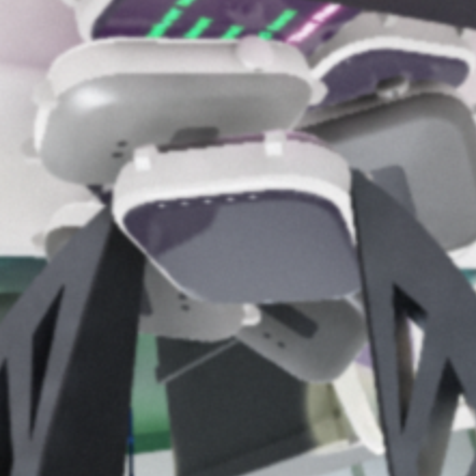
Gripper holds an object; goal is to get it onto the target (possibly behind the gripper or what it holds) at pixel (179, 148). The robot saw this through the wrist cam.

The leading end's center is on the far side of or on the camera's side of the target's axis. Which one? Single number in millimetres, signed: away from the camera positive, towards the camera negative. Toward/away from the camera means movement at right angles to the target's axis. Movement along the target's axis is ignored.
2.7
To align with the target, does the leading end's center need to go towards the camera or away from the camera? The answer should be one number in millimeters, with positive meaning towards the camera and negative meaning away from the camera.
2.7
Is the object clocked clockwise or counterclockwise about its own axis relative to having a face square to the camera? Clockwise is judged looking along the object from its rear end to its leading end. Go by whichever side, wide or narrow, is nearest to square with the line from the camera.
counterclockwise
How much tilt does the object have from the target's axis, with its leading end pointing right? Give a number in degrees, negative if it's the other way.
14
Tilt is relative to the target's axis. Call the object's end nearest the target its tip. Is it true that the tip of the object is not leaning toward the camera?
Yes
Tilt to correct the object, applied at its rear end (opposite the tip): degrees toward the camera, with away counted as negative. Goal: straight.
-6°
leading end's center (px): (254, 191)
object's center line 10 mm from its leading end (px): (252, 247)
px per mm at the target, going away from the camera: 2.5
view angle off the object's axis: 63 degrees
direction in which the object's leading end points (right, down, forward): [0.05, -0.81, 0.59]
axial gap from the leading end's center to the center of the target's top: 9.3 mm
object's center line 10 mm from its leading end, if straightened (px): (267, 248)
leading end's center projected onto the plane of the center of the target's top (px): (243, 141)
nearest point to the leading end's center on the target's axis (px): (189, 199)
